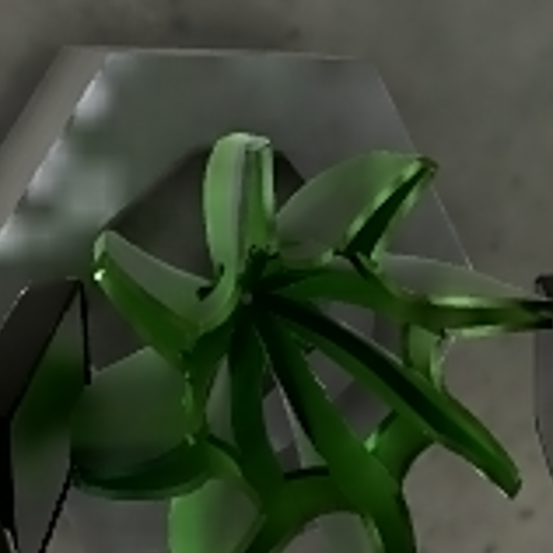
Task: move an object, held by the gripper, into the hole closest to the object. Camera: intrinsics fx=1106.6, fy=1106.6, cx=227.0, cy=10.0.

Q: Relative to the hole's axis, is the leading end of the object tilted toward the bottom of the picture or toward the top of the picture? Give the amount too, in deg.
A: Down, 2°

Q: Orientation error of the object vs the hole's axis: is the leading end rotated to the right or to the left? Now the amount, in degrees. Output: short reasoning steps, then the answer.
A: Leading end at (247, 297)
50 mm back along its center line: (324, 391)
If it were straight, that would be at (394, 403)
The difference has a component of 67.4 px to the left
At about 7.89 px/mm, that's 67.4 / 7.89 = 8.5 mm
Its rear end leans asin(8.5 / 50) = 10° that way, so its leading end points to the right
=> Right, 10°
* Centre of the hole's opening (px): (239, 300)
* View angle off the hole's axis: 24°
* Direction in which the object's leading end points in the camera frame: [-0.16, 0.04, 0.99]
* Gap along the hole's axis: 3.1 mm
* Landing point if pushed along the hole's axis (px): (240, 293)
